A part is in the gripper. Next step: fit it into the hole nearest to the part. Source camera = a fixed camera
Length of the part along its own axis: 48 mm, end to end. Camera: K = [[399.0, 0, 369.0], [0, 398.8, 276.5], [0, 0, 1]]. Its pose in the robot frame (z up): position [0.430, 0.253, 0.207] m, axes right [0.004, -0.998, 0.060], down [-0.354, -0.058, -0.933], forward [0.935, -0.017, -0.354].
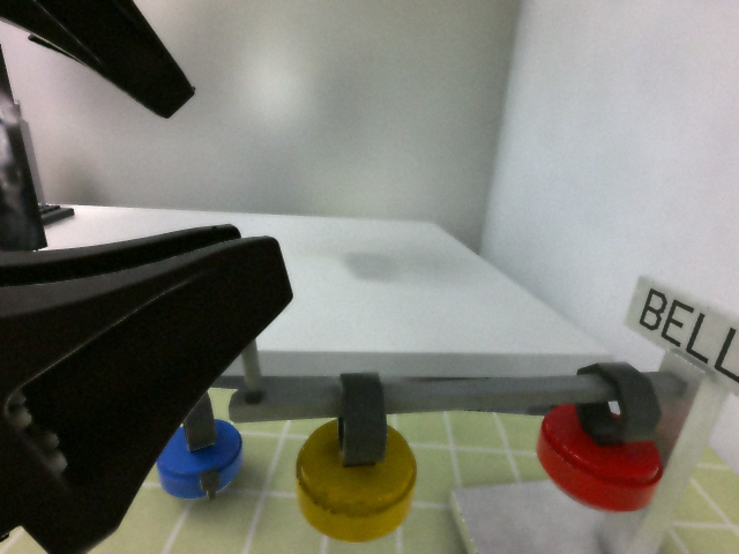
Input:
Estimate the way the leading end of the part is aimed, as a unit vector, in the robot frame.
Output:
[0.01, -0.09, -1.00]
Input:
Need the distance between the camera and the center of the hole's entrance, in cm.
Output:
14.7 cm
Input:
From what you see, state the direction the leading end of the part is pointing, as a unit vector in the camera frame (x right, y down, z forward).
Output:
[0.03, 0.93, 0.36]
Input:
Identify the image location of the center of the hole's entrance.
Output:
(254, 397)
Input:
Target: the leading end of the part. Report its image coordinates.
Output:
(255, 391)
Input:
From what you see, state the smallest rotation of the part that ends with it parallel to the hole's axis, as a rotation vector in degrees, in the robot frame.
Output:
[5, 1, 0]
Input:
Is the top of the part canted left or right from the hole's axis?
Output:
left
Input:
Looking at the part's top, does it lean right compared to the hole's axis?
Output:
no
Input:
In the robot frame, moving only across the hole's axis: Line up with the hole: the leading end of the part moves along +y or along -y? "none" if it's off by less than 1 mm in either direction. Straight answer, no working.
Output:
none
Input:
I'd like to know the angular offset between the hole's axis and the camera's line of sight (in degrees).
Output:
53°
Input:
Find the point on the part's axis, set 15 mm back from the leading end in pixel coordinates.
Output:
(249, 353)
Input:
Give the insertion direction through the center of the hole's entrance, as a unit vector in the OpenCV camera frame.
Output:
[-0.06, 0.93, 0.35]
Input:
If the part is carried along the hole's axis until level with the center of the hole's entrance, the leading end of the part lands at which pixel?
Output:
(255, 396)
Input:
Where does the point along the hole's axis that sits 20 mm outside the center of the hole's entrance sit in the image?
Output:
(251, 345)
